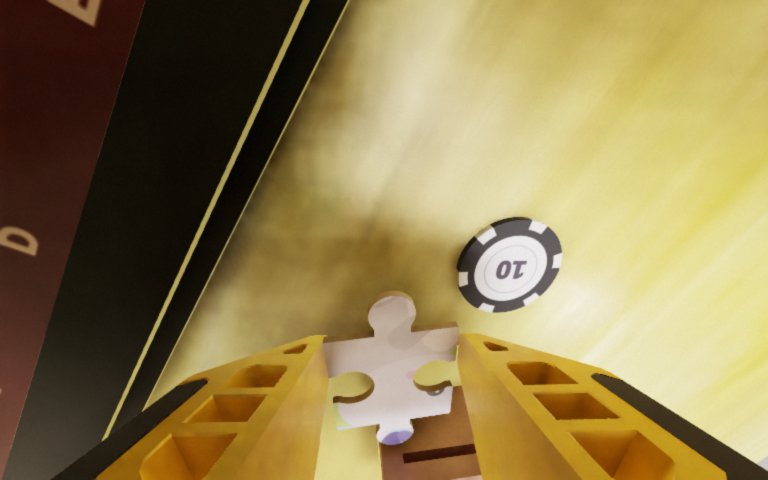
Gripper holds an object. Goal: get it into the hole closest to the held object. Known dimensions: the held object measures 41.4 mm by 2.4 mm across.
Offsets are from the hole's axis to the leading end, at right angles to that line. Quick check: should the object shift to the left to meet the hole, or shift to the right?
It should shift to the right.

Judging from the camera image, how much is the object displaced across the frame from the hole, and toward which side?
24.1 mm toward the left
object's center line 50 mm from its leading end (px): [392, 346]

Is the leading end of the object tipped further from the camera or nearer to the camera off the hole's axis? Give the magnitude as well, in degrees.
further, 1.2°

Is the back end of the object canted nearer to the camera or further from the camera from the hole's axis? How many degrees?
nearer, 1.2°
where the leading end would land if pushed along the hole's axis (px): [394, 445]
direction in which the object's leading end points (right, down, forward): [0.03, 0.89, 0.45]
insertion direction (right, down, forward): [0.03, 0.90, 0.43]
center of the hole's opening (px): [457, 450]
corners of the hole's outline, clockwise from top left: [402, 453], [508, 438], [512, 448], [403, 463]
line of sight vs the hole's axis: 30.4°
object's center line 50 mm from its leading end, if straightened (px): [392, 344]

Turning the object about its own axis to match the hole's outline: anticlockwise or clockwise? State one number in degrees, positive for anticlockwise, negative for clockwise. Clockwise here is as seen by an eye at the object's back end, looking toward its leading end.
-1.3
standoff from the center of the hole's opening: 2.8 mm

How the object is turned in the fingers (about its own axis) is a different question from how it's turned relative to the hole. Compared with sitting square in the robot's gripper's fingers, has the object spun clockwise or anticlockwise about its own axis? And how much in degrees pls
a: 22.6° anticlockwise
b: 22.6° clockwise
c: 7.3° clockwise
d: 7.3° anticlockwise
d
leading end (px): [394, 441]
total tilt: 1.2°
